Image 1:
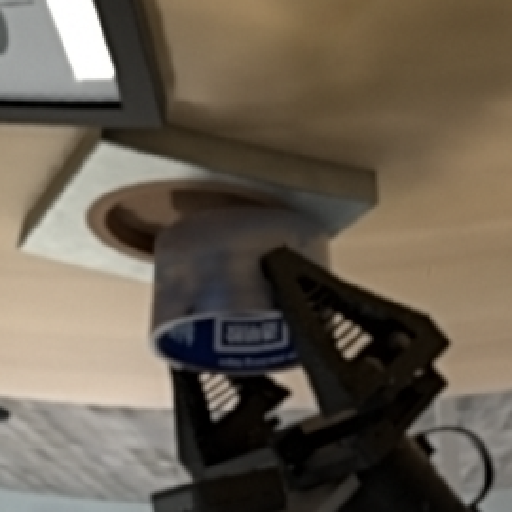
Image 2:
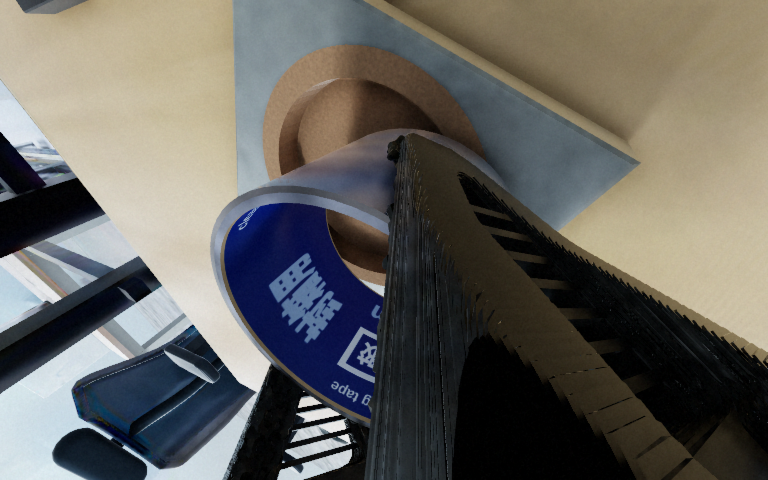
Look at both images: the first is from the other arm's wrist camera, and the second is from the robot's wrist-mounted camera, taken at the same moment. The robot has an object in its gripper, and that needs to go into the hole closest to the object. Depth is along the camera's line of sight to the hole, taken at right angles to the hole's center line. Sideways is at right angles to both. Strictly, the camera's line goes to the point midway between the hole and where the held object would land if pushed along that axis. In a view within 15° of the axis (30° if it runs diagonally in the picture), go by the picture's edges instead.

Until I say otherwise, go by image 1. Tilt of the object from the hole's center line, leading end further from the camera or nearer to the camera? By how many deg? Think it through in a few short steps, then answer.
If it were straight, the object would be seen about 66° from end-on
It's seen about 62° from end-on
Its tail end leans 66 - 62 = 4° nearer to the camera, so its leading end points further from the camera
Answer: 4° further
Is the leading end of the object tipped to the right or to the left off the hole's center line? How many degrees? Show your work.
Leading end at (242, 248)
50 mm back along its center line: (242, 340)
If it were straight, that would be at (238, 343)
The difference has a component of 3.5 px to the right
At about 2.24 px/mm, that's 3.5 / 2.24 = 1.6 mm
Its tail end leans asin(1.6 / 50) = 2° that way, so its leading end points to the left
Answer: 2° left
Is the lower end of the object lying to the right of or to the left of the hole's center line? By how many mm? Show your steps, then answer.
Leading end at (242, 248), hole at (194, 228)
Gap along the axis ≈ 4.5 mm
Pushed straight in, it lands at (242, 240)
Its miss has a component of 48.9 px to the right
Scale that way ≈ 2.11 px/mm
Offset = 48.9 / 2.11 = 23.2 mm
Answer: 23.2 mm right
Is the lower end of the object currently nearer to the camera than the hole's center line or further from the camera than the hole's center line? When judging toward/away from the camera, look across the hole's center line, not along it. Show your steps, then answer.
Image 1: leading end at (242, 248), hole at (194, 228)
Image 2: leading end at (407, 238), hole at (360, 195)
Let g be the gap along the axis, d the offset away from image 1's camera, and s the offset to the right in image 1
s ≈ 23.2 mm
In image 1 it looks 8.9 mm out along the axis: 0.9 g + 0.43 d - 0.01 s = 8.9
In image 2 it looks 25.0 mm across the axis (down is positive): 0.7 d + 0.72 s = 25.0
Solving: g = 4.5 mm, d = 11.9 mm
Answer: Further
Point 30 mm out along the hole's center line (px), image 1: (190, 285)
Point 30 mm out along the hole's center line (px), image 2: (317, 233)
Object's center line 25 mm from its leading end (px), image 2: (381, 275)
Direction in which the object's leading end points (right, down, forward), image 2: [0.40, -0.50, 0.76]
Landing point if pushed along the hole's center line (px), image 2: (411, 232)
